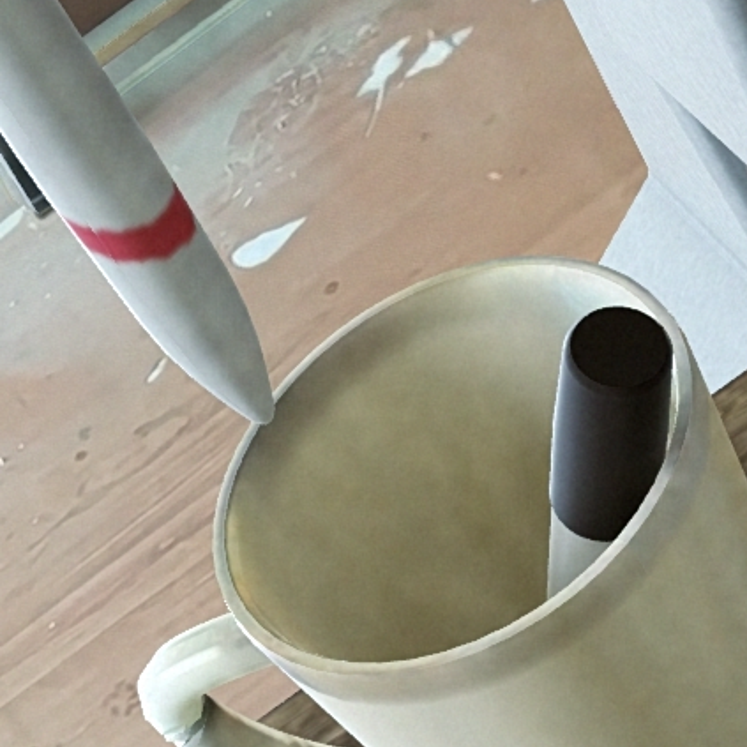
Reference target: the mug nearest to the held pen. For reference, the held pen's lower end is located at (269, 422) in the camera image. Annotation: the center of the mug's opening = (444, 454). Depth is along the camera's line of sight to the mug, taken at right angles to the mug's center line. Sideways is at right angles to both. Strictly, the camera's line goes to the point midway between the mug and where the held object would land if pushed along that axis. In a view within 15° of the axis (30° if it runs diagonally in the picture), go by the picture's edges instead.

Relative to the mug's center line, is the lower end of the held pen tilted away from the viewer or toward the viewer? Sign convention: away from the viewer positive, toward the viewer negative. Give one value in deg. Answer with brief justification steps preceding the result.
Lower end at (269, 422)
50 mm back along its center line: (113, 190)
If it were straight, that would be at (106, 209)
The difference has a component of 13.1 px away from the viewer
At about 3.74 px/mm, that's 13.1 / 3.74 = 3.5 mm
Its upper end leans asin(3.5 / 50) = 4° that way, so its lower end points toward the viewer
Final answer: -4
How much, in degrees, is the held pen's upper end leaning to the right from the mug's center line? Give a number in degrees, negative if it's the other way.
3
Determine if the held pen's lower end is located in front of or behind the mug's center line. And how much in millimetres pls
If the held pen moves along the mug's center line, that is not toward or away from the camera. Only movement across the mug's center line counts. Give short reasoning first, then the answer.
Lower end at (269, 422), mug at (444, 454)
Gap along the axis ≈ 12.9 mm
Pushed straight in, it lands at (306, 470)
Its miss has a component of 68.3 px away from the viewer
Scale that way ≈ 4.08 px/mm
Offset = 68.3 / 4.08 = 16.7 mm
Final answer: 16.7 mm behind
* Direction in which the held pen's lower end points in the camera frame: [0.37, 0.67, 0.64]
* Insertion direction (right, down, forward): [0.38, 0.61, 0.70]
